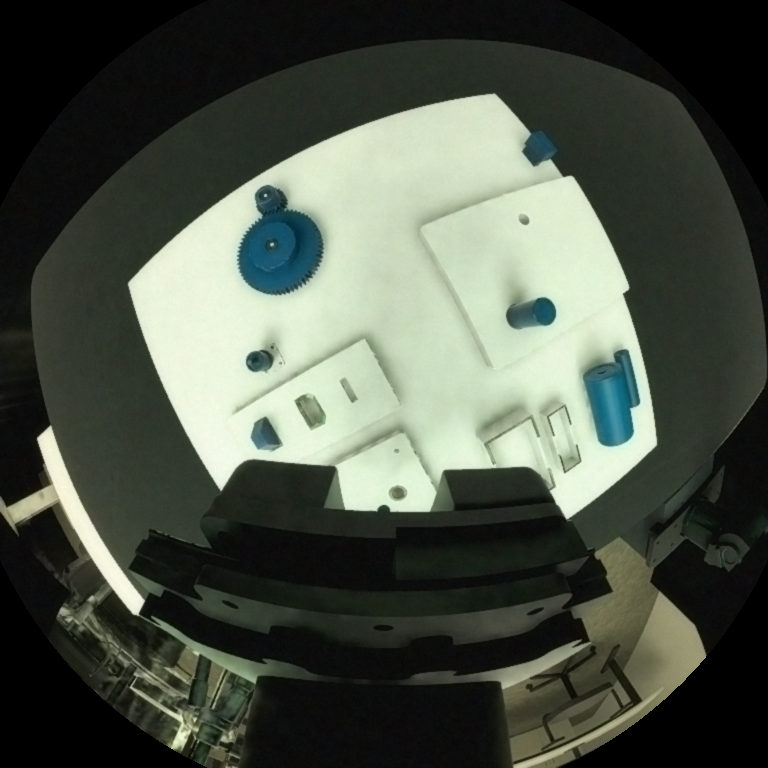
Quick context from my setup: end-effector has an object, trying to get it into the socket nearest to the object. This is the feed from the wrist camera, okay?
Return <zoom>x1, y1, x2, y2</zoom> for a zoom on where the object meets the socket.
<zoom>340, 450, 440, 550</zoom>
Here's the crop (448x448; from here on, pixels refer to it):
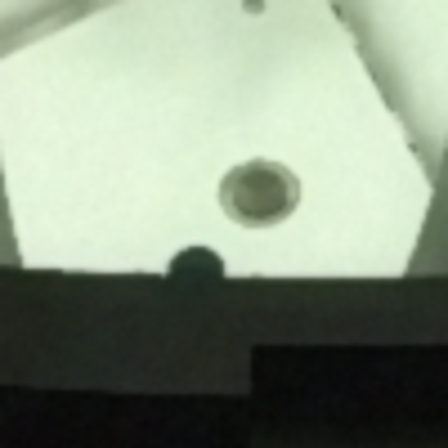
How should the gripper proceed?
Tilt the object's back end 8.3° away from the camera, pivoting on its leading end. Move the object 10.2 mm right and 3.6 mm away from the camera. Then slide it straight in.
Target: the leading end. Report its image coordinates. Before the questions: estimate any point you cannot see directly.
(196, 270)
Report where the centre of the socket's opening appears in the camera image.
(261, 193)
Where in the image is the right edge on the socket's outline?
(289, 191)
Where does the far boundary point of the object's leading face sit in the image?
(198, 296)
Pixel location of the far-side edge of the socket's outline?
(262, 217)
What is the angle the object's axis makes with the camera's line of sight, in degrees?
23.8°
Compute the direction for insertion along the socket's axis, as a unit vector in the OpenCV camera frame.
[-0.01, -0.13, 0.99]
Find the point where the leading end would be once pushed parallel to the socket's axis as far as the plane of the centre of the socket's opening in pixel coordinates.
(195, 177)
